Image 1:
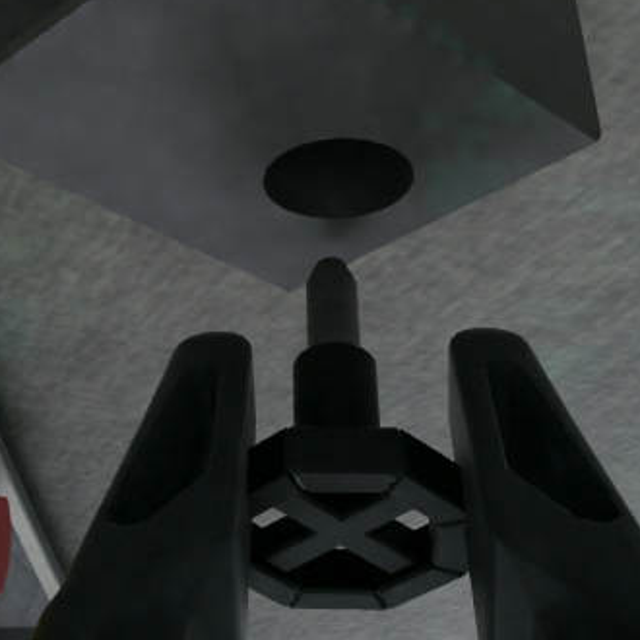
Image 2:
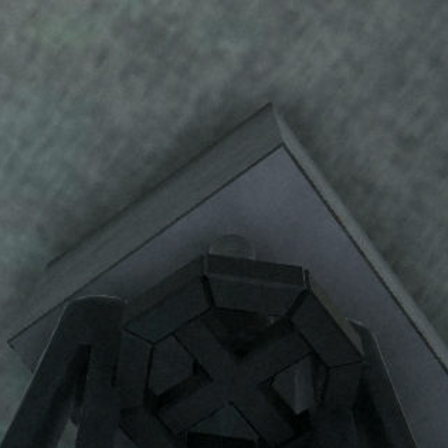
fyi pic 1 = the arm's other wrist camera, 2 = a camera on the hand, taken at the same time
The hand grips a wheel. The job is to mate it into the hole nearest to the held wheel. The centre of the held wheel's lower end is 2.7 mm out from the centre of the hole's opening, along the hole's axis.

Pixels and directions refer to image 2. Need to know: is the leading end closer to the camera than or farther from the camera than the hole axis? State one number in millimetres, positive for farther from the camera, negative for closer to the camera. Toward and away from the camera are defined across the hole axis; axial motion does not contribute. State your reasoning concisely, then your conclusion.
Image 2: leading end at (231, 244), hole at (212, 327)
Image 1: leading end at (330, 264), hole at (338, 180)
Let g be the gap along the axis, d the offset away from image 2's camera, and s the offset to the right in image 2
s ≈ 2.0 mm
In image 2 it looks -8.4 mm out along the axis: 0.3 g + 0.95 d - 0.02 s = -8.4
In image 1 it looks 7.5 mm out along the axis: 0.85 g - 0.53 d + 0.05 s = 7.5
Solving: g = 2.7 mm, d = -9.6 mm
Final answer: -9.6
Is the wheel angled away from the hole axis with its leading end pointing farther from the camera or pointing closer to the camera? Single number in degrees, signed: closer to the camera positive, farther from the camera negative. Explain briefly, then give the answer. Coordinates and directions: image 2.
Leading end at (231, 244)
20 mm back along its center line: (234, 342)
If it were straight, that would be at (234, 299)
The difference has a component of 44.4 px farther from the camera
At about 11.12 px/mm, that's 44.4 / 11.12 = 4.0 mm
Its rear end leans asin(4.0 / 20) = 12° that way, so its leading end points closer to the camera
Final answer: 12
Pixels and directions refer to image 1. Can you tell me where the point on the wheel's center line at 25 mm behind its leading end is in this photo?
(340, 512)
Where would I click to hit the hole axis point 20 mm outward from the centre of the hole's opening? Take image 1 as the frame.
(353, 399)
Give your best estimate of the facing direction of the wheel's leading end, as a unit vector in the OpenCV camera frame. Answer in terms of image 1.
[0.04, -0.68, 0.73]
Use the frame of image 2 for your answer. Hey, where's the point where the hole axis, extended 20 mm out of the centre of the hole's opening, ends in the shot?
(211, 394)
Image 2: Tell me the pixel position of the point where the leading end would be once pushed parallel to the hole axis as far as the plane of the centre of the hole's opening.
(231, 238)
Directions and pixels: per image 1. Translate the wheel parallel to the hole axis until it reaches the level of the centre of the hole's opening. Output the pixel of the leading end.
(329, 238)
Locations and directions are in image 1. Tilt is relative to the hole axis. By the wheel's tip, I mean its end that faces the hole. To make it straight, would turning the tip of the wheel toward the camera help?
Yes
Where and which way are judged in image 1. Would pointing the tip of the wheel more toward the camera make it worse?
No
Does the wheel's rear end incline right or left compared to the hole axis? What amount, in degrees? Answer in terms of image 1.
Left, 1°
